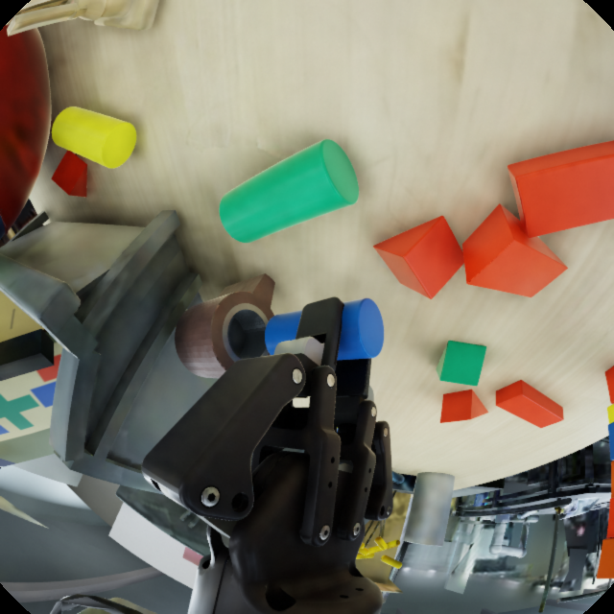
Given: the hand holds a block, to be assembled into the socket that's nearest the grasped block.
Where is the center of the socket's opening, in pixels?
(248, 335)

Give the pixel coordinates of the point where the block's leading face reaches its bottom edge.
(284, 362)

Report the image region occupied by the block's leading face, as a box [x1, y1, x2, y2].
[264, 314, 297, 362]

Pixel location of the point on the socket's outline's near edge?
(227, 337)

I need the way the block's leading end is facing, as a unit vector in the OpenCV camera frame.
[-0.78, 0.15, 0.61]

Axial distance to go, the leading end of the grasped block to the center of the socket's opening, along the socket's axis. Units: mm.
12.7 mm

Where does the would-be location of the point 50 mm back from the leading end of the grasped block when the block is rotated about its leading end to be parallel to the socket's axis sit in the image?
(353, 329)

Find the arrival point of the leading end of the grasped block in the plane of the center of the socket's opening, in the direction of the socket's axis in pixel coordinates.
(267, 339)

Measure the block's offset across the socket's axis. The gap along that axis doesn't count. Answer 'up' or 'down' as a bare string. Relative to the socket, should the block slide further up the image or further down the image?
up

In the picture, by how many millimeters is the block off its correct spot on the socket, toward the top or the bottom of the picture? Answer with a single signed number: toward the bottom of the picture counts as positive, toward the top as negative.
+4.3 mm

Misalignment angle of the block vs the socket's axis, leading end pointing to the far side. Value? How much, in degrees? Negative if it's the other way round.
0

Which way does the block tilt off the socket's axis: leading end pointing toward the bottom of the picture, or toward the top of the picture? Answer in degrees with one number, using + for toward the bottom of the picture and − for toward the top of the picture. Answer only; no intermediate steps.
0

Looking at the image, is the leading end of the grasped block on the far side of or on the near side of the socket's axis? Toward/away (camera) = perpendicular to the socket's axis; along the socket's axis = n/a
Far side
